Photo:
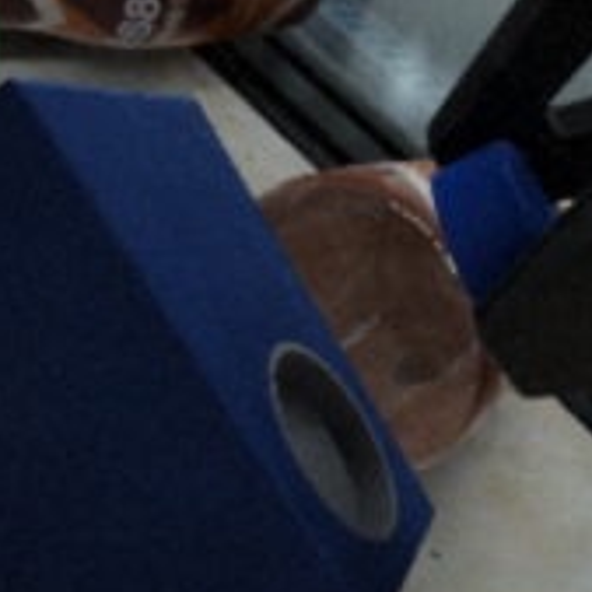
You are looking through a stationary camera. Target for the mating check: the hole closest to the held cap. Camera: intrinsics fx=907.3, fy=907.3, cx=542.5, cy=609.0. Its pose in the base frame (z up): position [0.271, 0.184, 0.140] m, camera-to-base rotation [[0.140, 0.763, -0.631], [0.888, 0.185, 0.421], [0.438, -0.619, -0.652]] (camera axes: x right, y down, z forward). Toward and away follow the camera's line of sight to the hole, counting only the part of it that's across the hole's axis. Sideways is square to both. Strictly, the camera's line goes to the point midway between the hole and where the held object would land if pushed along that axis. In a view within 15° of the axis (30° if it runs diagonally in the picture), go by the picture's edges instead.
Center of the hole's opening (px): (338, 442)
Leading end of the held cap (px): (484, 278)
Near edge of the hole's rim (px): (304, 465)
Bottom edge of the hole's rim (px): (386, 528)
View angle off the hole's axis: 68 deg
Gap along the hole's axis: 0.032 m
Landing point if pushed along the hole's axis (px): (298, 376)
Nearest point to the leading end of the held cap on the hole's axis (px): (521, 350)
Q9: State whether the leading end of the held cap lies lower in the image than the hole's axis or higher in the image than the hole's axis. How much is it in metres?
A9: Higher, 0.011 m
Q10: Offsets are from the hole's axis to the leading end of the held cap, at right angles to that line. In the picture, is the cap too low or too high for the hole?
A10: It's too high in the picture.
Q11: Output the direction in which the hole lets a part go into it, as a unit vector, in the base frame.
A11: [0.00, -0.62, -0.79]
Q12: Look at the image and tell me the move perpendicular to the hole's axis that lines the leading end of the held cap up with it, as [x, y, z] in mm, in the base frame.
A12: [5.0, 7.9, -6.2]
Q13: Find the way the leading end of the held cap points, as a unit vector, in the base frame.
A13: [-0.03, -0.62, -0.79]
